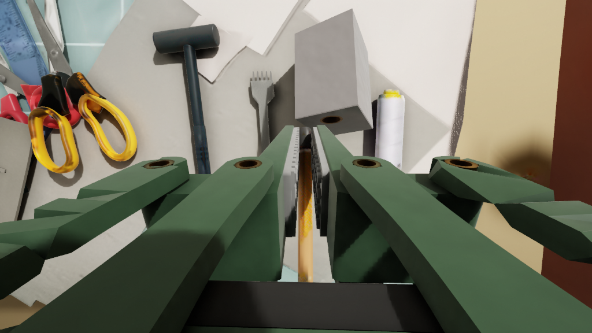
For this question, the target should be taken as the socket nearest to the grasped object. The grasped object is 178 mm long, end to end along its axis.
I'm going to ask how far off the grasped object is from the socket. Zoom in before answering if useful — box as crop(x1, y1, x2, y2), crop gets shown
crop(230, 60, 360, 190)
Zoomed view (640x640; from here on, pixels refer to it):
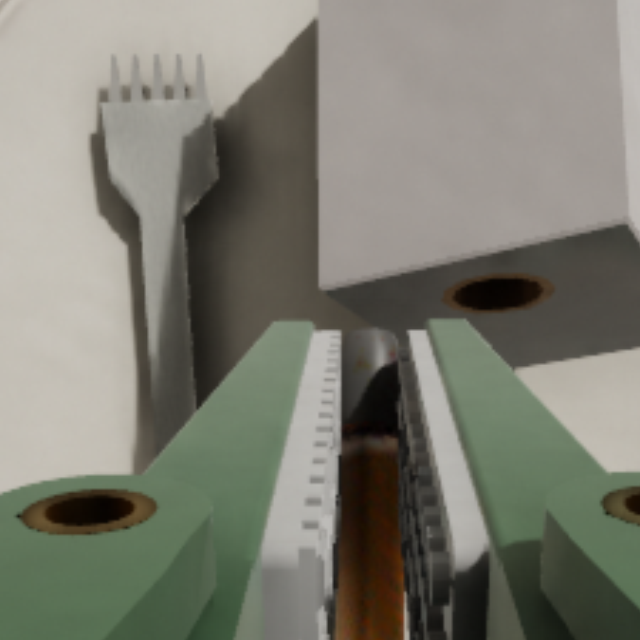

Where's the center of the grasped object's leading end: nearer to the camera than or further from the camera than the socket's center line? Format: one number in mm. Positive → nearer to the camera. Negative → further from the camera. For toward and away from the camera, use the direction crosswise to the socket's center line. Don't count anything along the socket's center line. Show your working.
Leading end at (368, 336), socket at (498, 294)
Gap along the axis ≈ 7.2 mm
Pushed straight in, it lands at (368, 280)
Its miss has a component of 20.1 px nearer to the camera
Scale that way ≈ 3.15 px/mm
Offset = 20.1 / 3.15 = 6.4 mm
=> 6.4

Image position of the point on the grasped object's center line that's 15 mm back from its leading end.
(369, 457)

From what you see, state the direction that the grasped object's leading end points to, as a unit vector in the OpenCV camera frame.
[0.01, -0.98, 0.18]
